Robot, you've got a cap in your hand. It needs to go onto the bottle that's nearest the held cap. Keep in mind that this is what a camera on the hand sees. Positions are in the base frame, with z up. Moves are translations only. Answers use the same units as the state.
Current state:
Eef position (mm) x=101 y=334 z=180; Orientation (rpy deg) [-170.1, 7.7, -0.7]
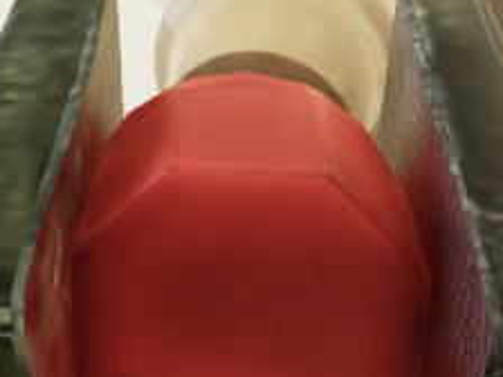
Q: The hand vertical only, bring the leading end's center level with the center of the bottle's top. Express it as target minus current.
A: x=0 y=0 z=-13
